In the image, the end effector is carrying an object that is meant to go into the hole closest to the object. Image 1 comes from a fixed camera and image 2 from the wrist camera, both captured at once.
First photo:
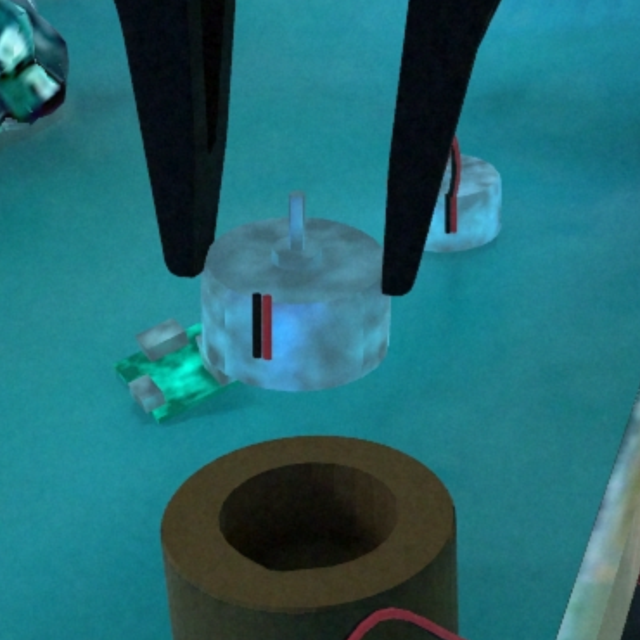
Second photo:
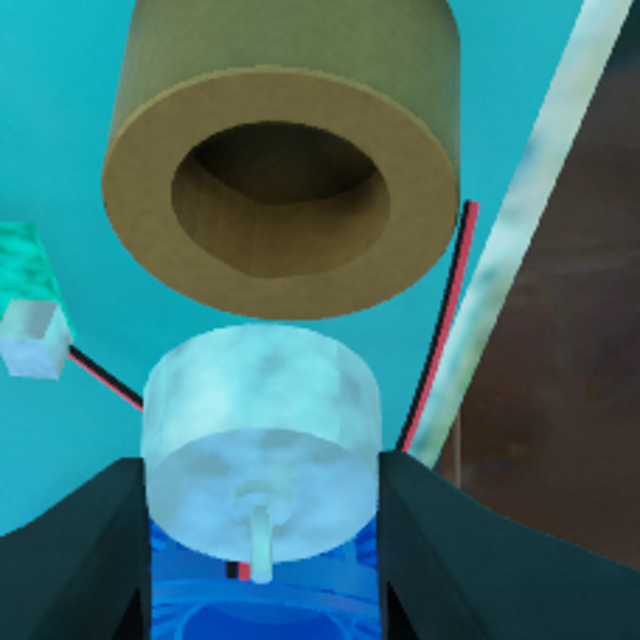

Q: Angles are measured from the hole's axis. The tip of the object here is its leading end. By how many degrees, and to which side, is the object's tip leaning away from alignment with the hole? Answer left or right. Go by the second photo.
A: 4 degrees, left
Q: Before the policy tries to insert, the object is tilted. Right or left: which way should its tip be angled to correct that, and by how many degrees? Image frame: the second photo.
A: Right, 4 degrees
